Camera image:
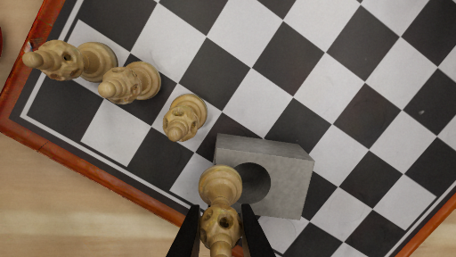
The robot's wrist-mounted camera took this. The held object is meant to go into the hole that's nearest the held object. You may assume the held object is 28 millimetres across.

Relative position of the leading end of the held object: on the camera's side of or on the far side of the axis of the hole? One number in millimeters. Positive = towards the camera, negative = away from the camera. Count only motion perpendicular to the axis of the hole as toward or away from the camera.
5.7
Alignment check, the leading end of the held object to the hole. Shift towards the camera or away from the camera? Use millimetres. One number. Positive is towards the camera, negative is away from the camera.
-5.7
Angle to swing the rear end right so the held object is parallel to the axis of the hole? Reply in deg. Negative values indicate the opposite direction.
1
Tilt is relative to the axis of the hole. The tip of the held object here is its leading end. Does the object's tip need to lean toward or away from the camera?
It needs to lean away from the camera.
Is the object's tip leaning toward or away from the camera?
It's leaning toward the camera.
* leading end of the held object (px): (220, 182)
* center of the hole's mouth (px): (248, 183)
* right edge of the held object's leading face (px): (241, 179)
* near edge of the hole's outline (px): (245, 162)
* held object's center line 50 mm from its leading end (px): (219, 240)
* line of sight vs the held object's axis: 31 degrees
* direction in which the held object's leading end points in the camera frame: [-0.02, -0.33, 0.95]
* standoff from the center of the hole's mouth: 3.9 mm
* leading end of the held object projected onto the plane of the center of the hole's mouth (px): (220, 179)
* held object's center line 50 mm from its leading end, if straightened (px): (220, 232)
